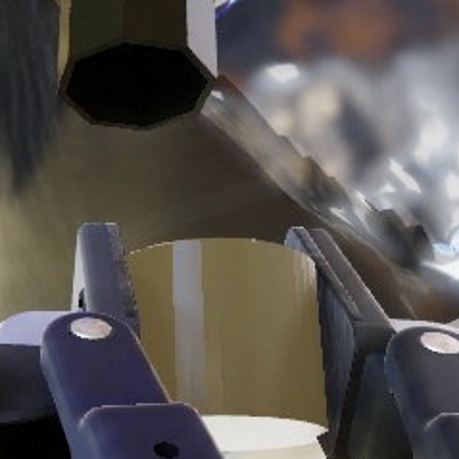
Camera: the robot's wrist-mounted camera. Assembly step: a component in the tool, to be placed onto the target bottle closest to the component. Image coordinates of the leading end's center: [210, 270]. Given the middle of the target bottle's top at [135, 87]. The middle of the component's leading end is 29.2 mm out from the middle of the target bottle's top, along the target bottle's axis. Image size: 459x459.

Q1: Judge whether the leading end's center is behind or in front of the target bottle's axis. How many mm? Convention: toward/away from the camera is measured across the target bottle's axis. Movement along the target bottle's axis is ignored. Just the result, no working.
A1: Behind, 9.2 mm

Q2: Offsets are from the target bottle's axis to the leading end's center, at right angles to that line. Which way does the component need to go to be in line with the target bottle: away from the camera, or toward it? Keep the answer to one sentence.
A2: It needs to go toward the camera.

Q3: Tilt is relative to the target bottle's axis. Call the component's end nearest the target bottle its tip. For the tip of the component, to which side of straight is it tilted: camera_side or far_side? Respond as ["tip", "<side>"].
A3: ["tip", "camera_side"]

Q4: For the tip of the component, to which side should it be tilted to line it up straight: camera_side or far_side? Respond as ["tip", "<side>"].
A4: ["tip", "far_side"]

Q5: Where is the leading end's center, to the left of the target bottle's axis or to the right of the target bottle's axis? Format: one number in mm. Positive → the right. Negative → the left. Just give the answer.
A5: 11.4

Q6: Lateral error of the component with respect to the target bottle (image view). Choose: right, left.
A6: Right

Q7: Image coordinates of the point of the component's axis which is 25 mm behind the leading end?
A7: [217, 431]

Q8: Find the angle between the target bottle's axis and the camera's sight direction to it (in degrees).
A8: 54.2°

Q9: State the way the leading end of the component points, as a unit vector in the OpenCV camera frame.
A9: [0.02, -0.93, 0.37]

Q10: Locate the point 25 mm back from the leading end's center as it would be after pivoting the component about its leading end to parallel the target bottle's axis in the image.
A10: [216, 426]

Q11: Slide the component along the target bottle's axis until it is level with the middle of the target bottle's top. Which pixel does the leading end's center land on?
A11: [204, 117]
